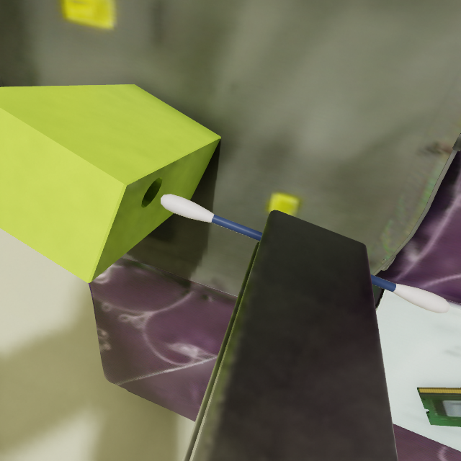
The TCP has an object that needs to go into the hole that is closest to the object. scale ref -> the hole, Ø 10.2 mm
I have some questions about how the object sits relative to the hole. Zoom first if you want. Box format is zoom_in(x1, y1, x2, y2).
zoom_in(70, 110, 270, 310)
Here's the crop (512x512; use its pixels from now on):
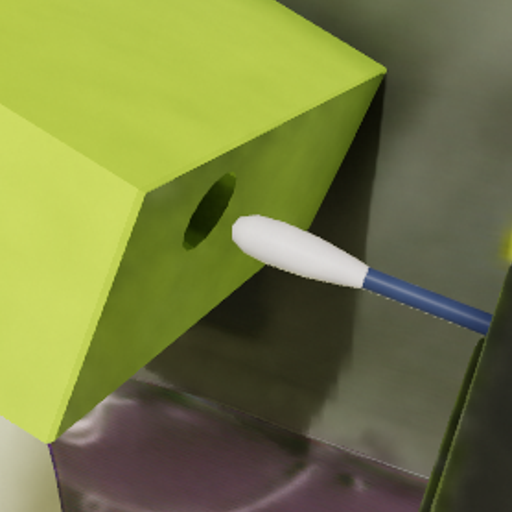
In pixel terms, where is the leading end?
(231, 226)
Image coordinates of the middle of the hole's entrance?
(210, 211)
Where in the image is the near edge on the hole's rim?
(198, 204)
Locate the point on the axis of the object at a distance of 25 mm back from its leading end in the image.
(455, 312)
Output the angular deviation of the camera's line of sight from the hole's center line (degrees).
74.1°
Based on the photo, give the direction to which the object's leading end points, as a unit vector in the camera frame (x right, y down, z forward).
[-0.93, -0.36, 0.03]
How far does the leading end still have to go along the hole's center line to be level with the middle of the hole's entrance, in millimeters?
4.3 mm
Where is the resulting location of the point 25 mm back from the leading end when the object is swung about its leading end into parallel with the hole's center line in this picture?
(435, 352)
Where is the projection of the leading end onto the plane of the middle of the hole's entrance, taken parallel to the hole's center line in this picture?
(196, 204)
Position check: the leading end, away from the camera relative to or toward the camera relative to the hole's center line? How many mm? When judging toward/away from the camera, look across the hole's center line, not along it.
toward, 5.5 mm
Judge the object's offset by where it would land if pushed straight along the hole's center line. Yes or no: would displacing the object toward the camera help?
No
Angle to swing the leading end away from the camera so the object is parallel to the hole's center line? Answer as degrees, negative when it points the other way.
-0.6
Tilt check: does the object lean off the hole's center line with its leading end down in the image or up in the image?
down
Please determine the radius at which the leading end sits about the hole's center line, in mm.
5.5 mm
